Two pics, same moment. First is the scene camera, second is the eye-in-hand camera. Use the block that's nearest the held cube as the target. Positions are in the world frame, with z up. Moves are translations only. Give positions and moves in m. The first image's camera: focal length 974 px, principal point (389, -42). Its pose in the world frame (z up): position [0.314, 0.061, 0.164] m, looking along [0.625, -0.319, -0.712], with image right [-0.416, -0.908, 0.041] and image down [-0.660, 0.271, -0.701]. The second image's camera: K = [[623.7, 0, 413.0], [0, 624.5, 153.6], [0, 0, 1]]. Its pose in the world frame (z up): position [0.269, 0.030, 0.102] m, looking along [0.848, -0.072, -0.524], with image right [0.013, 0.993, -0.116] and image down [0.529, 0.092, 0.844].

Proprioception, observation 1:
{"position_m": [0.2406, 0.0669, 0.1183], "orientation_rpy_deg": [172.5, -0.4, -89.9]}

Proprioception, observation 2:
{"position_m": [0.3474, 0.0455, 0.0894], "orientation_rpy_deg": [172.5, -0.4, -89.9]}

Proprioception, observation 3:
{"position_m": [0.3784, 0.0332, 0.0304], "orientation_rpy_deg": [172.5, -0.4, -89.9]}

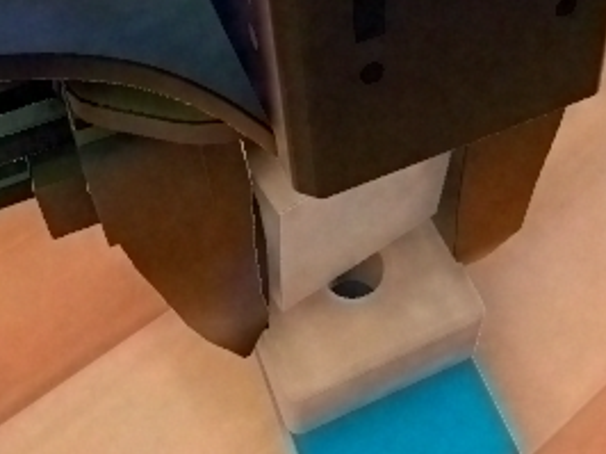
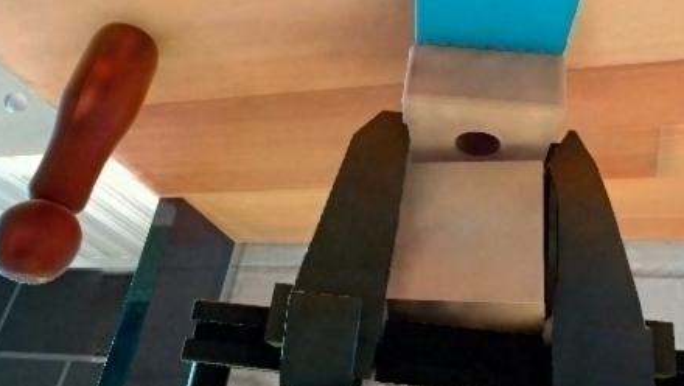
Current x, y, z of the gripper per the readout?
[0.3784, 0.0332, 0.0304]
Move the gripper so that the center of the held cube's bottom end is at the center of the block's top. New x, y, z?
[0.3666, 0.0329, 0.0246]
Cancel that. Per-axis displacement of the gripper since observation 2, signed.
[0.0310, -0.0123, -0.0590]
